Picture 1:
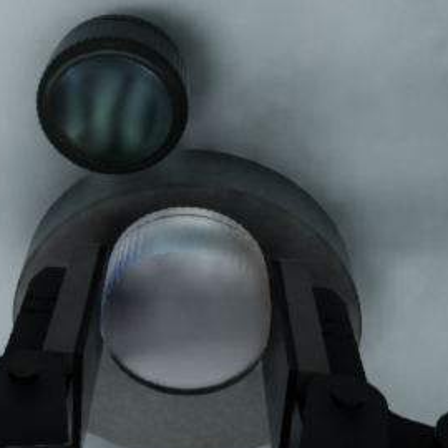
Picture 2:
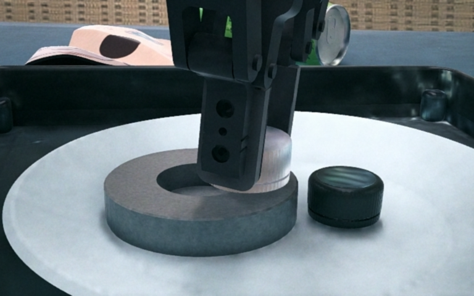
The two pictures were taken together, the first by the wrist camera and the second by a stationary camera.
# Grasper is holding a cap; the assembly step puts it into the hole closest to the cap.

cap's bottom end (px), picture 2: (247, 177)
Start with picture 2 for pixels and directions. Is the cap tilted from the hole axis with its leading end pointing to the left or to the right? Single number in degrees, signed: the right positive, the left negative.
0
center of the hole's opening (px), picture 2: (201, 178)
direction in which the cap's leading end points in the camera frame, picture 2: [-0.01, 0.95, 0.32]
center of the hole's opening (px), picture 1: (185, 334)
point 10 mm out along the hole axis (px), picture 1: (184, 366)
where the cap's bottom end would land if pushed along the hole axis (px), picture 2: (247, 184)
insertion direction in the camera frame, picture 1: [0.04, -0.43, 0.90]
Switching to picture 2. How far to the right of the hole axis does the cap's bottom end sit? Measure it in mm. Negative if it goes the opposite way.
+18
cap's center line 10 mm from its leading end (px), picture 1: (185, 303)
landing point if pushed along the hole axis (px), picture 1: (187, 263)
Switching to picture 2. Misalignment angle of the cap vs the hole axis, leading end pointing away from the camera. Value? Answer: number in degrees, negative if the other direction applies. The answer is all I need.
0
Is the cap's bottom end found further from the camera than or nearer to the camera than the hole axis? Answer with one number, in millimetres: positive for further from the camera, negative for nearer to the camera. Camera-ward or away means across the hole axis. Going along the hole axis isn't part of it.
-6
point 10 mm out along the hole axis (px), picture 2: (201, 154)
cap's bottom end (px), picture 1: (187, 272)
